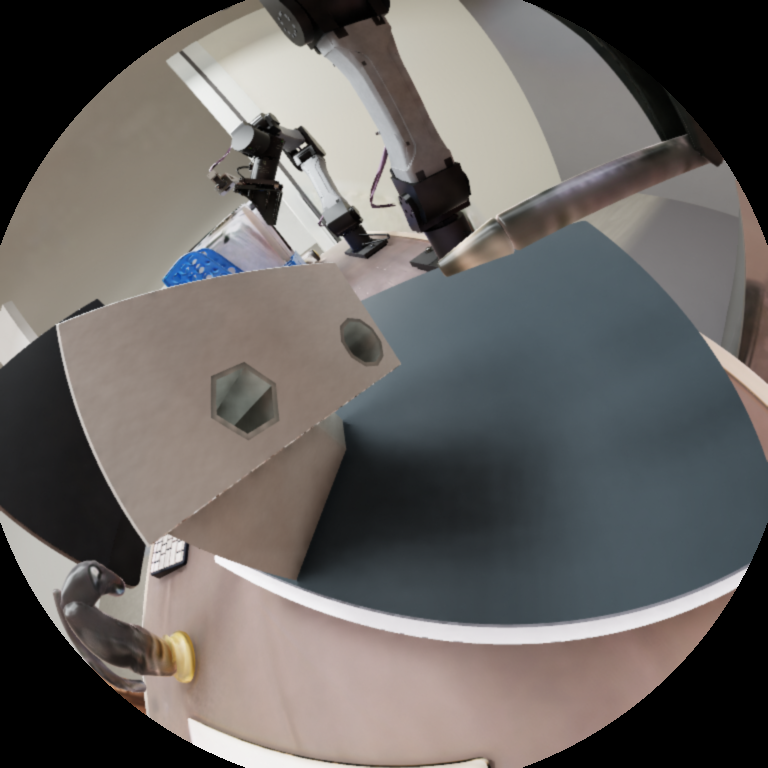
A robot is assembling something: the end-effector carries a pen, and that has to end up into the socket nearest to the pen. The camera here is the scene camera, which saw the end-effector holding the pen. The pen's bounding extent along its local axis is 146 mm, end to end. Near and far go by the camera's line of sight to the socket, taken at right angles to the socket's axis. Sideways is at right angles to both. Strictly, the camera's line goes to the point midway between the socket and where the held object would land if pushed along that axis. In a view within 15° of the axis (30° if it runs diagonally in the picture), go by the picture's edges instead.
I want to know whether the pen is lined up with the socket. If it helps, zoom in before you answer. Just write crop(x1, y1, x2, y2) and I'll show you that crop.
crop(270, 110, 610, 450)
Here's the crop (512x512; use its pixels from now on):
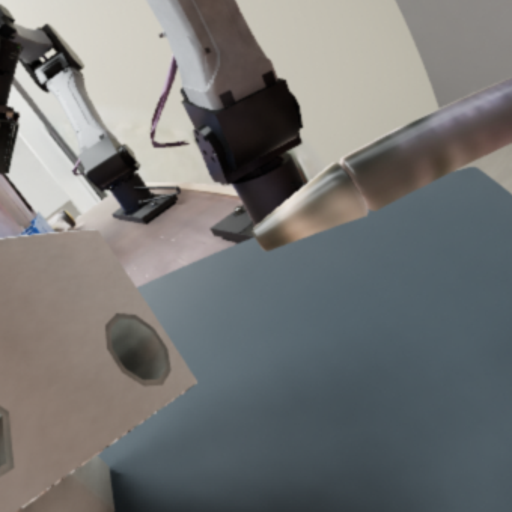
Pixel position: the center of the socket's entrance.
[139, 348]
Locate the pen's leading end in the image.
[258, 241]
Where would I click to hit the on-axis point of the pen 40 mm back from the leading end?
[467, 129]
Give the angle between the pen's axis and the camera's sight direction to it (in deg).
84 deg
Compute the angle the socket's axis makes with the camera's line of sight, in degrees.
53 deg
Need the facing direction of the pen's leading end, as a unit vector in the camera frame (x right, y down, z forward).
[-0.78, 0.40, 0.47]
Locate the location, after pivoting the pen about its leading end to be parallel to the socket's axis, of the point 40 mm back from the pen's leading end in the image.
[467, 103]
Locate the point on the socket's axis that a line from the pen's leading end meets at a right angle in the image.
[265, 256]
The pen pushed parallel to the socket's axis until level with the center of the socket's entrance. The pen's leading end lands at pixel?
[136, 333]
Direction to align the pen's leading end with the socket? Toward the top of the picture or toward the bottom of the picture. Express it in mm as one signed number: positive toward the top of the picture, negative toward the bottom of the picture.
-3
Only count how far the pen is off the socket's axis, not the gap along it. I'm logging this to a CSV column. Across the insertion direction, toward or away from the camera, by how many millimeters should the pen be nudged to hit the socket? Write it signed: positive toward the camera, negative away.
2
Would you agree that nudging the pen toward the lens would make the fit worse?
No
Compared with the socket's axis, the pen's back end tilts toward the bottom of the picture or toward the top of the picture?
Down
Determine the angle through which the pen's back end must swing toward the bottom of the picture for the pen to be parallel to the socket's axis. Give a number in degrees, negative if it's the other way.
-5
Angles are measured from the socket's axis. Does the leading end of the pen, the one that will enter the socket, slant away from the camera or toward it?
toward
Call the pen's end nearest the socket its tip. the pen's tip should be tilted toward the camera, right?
no
